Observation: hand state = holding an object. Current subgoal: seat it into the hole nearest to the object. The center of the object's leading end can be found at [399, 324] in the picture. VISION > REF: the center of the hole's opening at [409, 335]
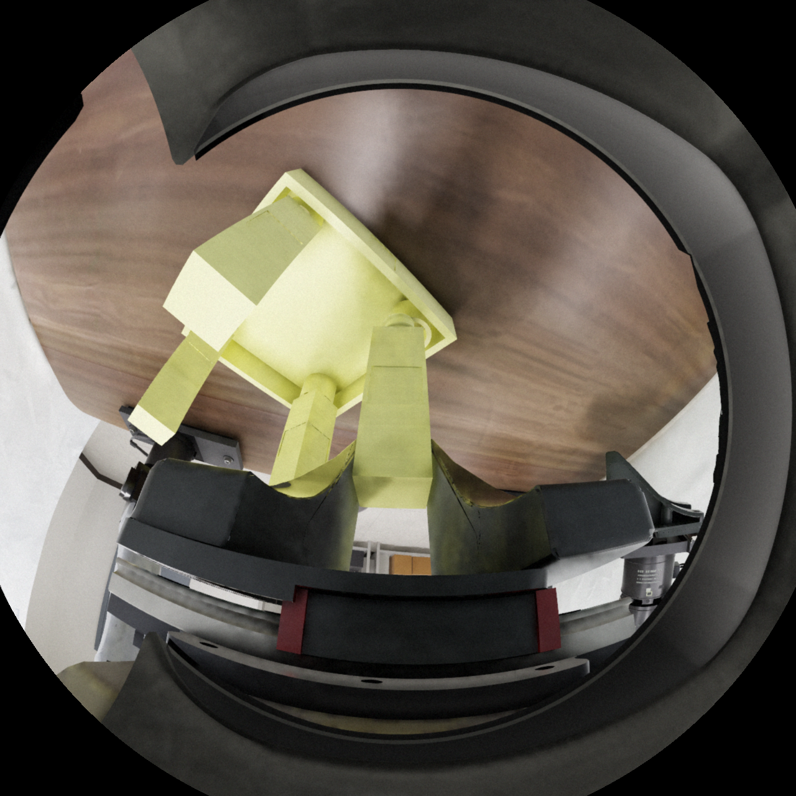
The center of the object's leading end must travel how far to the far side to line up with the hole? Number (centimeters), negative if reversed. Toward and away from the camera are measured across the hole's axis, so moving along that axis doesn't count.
1.22

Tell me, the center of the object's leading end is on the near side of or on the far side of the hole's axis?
Near side

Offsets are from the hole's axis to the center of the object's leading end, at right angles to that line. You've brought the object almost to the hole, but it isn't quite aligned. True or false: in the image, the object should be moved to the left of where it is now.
False

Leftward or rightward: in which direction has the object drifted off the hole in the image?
Leftward
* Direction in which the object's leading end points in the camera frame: [0.02, -0.72, 0.69]
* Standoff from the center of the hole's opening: 0.41 cm
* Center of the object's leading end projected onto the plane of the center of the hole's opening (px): [399, 321]
